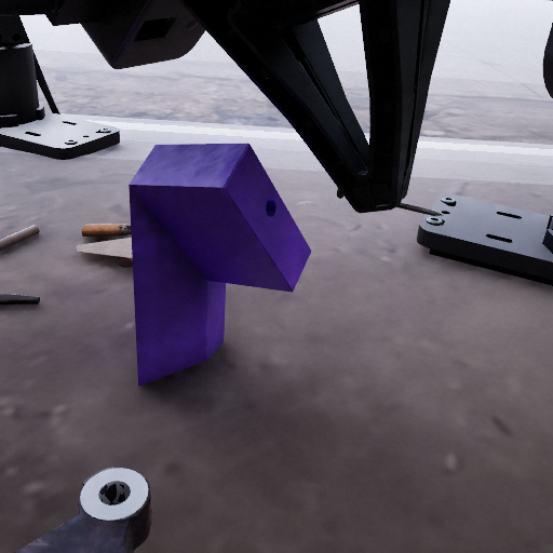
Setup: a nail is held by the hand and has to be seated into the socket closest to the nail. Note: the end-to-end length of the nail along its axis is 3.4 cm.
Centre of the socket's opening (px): (271, 207)
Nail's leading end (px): (340, 191)
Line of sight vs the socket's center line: 56°
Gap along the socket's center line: 22.2 mm
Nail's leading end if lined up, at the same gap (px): (331, 211)
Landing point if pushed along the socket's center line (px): (280, 189)
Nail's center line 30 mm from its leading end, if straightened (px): (434, 194)
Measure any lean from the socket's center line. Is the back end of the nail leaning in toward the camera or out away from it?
toward
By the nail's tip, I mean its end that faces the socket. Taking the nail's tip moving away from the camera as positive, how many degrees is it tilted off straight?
2°
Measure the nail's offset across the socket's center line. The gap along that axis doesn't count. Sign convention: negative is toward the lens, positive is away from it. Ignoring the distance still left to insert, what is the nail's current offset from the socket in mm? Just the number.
4.9
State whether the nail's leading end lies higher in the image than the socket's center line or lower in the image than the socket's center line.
Higher
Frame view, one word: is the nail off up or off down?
up
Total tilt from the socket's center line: 10°
